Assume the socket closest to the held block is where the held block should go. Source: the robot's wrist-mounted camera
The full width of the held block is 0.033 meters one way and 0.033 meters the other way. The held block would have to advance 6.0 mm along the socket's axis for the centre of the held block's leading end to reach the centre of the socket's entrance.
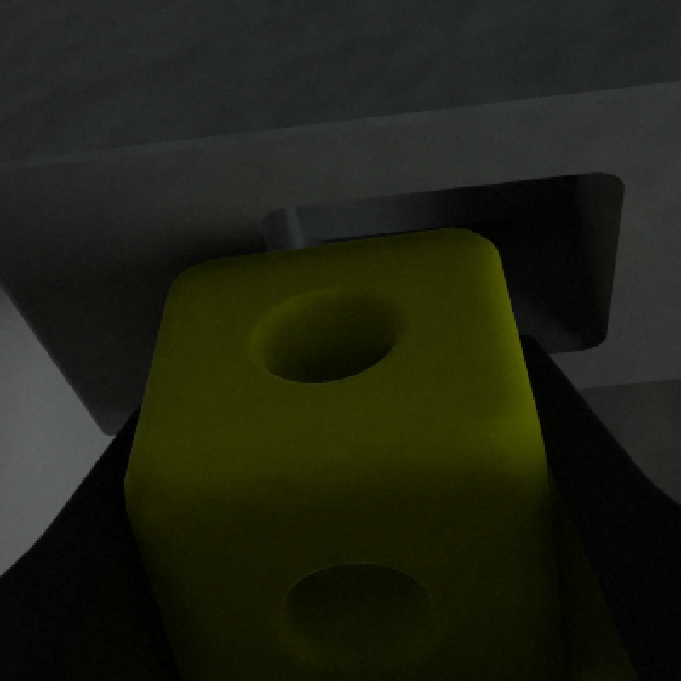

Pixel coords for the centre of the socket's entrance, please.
[448, 286]

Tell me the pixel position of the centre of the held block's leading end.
[352, 362]

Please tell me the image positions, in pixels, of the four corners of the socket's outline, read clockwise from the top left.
[254, 211], [627, 168], [605, 348], [309, 378]

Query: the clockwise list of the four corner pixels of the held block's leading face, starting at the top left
[171, 257], [487, 214], [515, 457], [234, 491]

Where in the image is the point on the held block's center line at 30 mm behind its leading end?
[357, 592]

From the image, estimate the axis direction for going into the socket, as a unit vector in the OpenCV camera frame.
[-0.05, -0.77, 0.63]

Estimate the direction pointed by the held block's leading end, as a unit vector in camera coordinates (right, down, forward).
[0.00, -0.45, 0.89]

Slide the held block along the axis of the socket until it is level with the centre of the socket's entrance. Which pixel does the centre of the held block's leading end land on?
[349, 313]

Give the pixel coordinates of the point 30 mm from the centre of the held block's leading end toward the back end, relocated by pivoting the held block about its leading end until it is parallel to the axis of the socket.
[370, 664]

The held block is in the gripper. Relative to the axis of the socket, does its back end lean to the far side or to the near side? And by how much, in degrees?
near side, 24 deg

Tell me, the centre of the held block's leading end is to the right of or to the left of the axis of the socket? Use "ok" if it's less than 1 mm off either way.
left

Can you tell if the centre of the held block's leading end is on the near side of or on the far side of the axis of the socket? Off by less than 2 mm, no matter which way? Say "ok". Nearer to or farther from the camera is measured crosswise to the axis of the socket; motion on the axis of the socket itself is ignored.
far side

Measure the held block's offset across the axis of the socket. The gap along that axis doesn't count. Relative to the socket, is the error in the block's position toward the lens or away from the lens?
Away from the lens

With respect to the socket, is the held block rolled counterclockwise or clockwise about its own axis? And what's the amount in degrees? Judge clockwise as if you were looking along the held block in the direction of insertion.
counterclockwise, 1 deg
